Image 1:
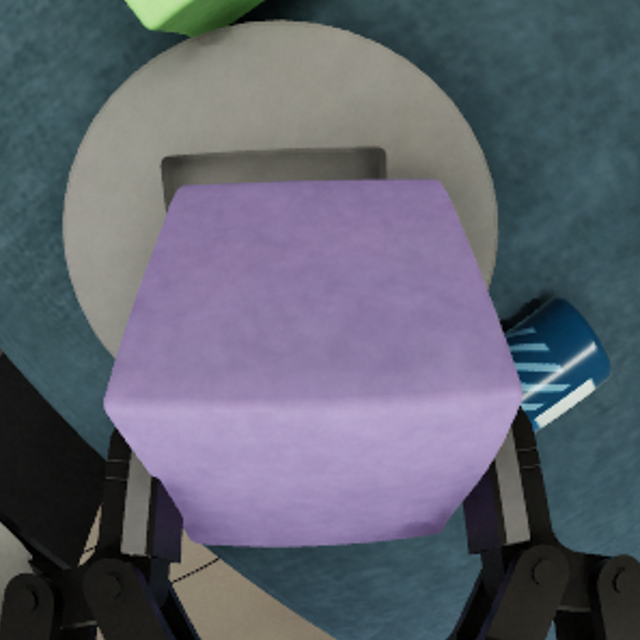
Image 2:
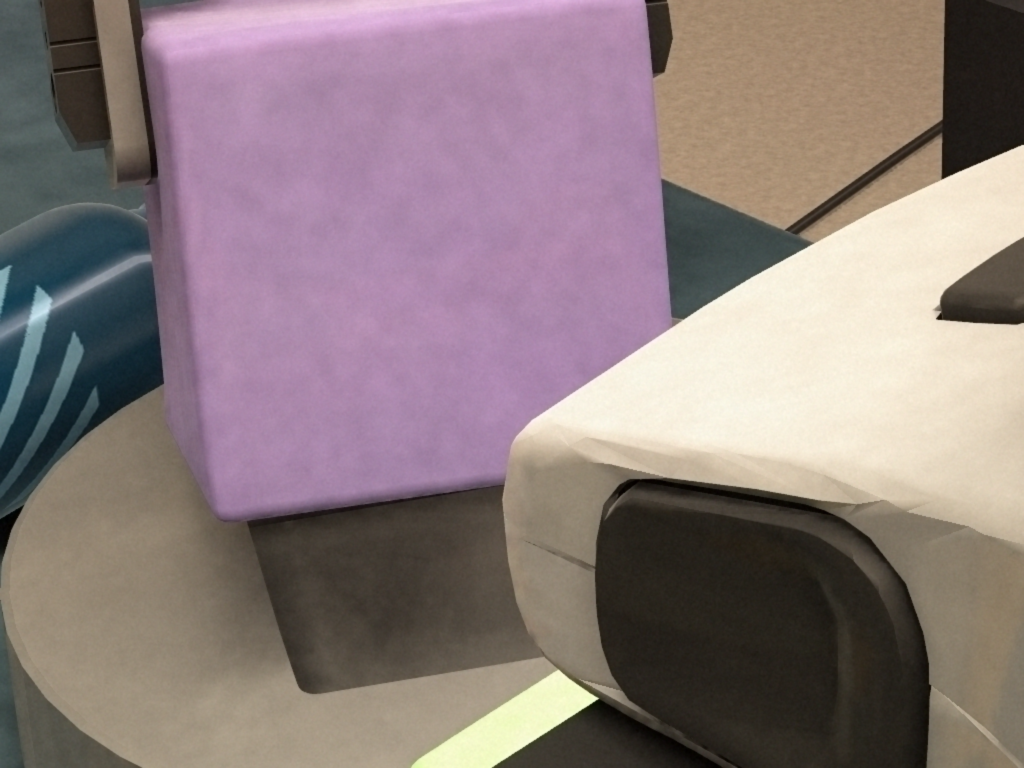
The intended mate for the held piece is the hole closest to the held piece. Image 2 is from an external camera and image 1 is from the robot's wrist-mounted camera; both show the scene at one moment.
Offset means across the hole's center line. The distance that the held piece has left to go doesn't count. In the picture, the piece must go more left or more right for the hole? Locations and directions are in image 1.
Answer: More left

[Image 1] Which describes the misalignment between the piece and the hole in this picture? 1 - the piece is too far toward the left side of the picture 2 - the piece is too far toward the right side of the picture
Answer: 2

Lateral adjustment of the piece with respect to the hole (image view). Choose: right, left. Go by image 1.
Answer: Left

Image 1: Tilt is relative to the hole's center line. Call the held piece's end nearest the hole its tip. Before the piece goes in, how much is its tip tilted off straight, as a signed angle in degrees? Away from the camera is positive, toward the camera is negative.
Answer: -18°

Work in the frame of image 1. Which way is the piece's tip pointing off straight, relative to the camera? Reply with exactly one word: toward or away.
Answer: toward
